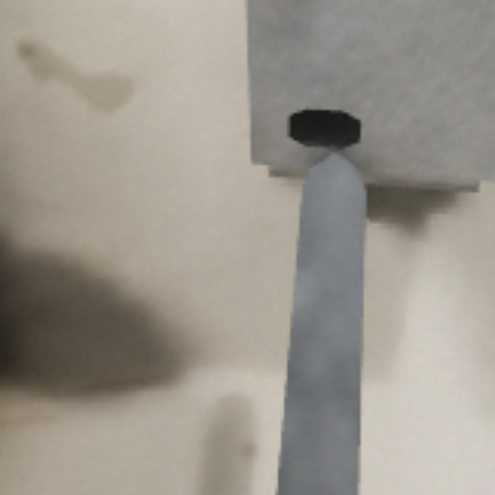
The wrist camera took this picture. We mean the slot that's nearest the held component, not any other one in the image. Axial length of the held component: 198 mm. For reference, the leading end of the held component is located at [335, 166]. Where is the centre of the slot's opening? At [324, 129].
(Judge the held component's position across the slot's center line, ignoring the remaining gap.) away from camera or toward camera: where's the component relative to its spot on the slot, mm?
away from camera, 2.5 mm
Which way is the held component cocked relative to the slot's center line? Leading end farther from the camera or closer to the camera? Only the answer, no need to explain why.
closer
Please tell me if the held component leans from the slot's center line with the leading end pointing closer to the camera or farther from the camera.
closer
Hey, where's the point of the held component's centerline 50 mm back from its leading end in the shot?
[321, 430]
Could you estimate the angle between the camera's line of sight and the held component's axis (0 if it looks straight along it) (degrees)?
38 degrees
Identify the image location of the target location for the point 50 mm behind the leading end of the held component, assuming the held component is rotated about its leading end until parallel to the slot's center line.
[325, 368]
